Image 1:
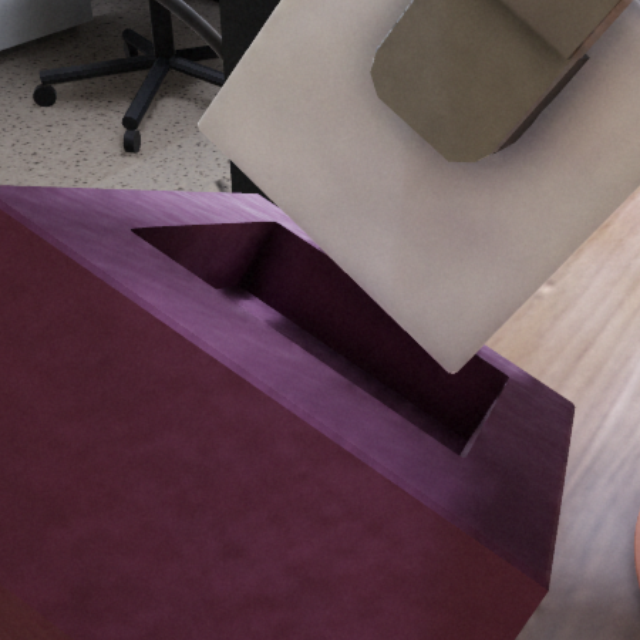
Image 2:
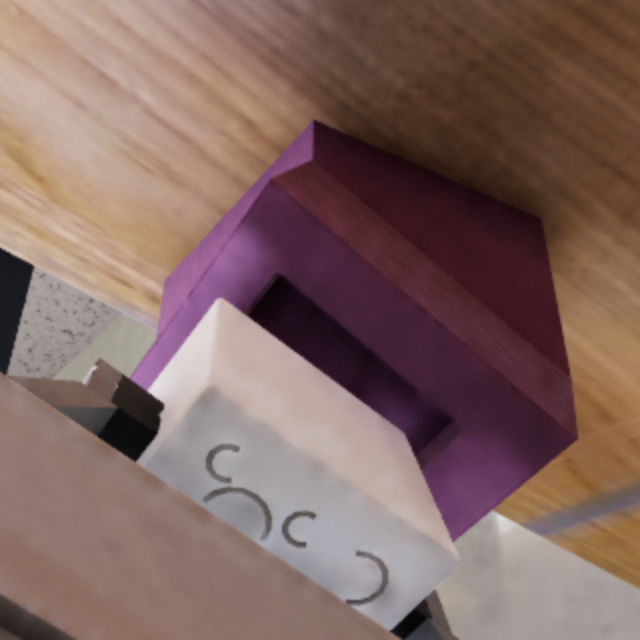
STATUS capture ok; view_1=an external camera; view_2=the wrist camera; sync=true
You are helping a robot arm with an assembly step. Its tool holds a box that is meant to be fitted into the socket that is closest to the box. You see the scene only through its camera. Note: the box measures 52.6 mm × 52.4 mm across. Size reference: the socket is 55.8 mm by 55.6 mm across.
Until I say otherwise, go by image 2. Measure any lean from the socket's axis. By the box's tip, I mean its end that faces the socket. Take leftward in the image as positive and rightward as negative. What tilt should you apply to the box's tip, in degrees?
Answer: -17.6°
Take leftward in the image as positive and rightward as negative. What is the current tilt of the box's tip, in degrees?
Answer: 17.6°
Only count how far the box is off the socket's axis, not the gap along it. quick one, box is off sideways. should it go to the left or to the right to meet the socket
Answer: to the right
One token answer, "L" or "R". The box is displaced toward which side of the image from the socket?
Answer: L
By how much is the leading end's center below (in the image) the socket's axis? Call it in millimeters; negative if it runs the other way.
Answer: -0.5
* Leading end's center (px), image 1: [389, 215]
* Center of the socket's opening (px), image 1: [350, 314]
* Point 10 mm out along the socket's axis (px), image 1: [381, 264]
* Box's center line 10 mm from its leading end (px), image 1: [425, 173]
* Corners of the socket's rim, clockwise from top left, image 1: [126, 227], [275, 220], [510, 377], [464, 459]
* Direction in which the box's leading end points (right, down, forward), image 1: [-0.61, 0.69, 0.39]
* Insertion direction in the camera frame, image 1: [-0.53, 0.84, 0.14]
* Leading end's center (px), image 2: [242, 452]
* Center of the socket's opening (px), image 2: [295, 432]
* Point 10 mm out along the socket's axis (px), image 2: [285, 448]
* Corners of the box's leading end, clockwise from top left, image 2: [219, 294], [406, 433], [262, 586], [85, 471]
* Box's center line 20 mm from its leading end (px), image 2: [242, 493]
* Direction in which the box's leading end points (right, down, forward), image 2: [0.04, -0.43, 0.90]
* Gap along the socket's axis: 16.5 mm
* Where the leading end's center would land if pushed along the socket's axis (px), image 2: [263, 425]
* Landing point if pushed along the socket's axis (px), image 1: [340, 295]
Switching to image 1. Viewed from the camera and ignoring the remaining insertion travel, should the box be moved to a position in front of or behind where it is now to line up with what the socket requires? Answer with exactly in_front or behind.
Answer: in_front
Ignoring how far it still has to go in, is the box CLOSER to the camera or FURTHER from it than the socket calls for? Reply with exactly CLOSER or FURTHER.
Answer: FURTHER
